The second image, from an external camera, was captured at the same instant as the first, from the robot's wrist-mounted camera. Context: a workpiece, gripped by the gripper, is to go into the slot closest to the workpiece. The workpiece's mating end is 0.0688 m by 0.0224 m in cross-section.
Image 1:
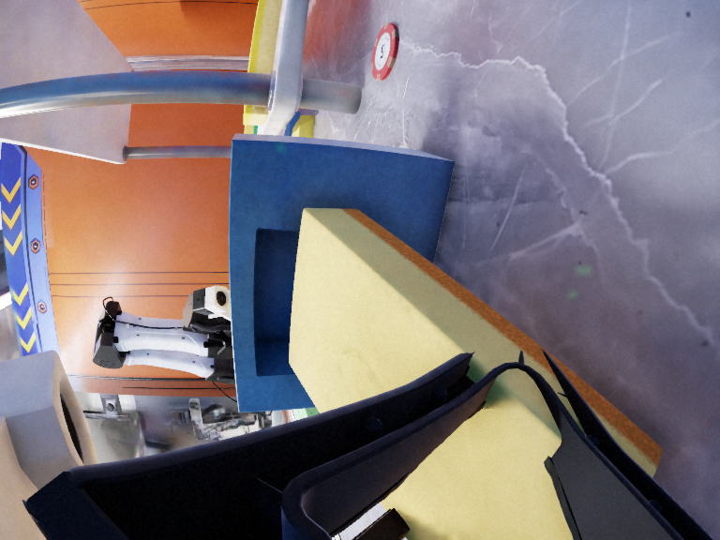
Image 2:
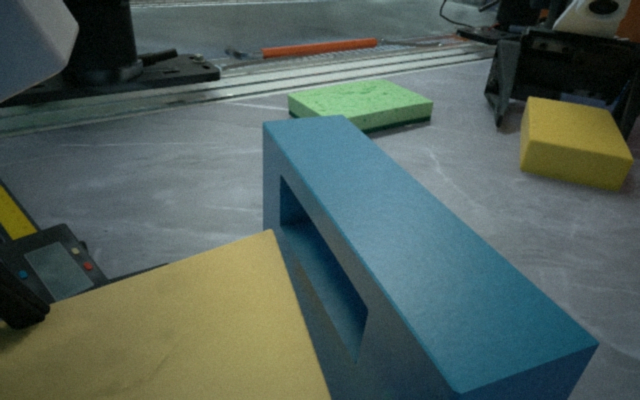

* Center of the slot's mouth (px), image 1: (281, 310)
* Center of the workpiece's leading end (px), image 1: (318, 291)
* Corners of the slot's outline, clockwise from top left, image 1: (254, 229), (316, 230), (305, 373), (255, 376)
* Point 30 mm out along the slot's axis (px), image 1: (292, 357)
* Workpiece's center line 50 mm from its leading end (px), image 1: (394, 381)
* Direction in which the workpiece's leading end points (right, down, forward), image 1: [-0.51, -0.48, 0.71]
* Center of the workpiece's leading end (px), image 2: (305, 319)
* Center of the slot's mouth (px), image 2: (313, 256)
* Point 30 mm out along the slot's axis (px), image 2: (216, 276)
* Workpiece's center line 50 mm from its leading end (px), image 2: (139, 381)
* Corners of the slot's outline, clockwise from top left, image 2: (280, 172), (368, 306), (358, 369), (279, 224)
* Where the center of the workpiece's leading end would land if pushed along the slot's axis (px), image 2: (326, 314)
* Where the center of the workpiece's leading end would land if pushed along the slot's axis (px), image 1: (315, 282)
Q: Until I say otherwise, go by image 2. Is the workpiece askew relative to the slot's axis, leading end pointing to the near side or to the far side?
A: Near side
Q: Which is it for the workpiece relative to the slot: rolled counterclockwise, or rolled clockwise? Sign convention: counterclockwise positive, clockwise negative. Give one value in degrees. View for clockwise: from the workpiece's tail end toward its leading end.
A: 0.2
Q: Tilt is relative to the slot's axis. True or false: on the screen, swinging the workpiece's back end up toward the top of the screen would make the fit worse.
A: False
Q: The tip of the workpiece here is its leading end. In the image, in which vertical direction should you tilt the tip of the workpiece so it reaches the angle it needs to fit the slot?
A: Down
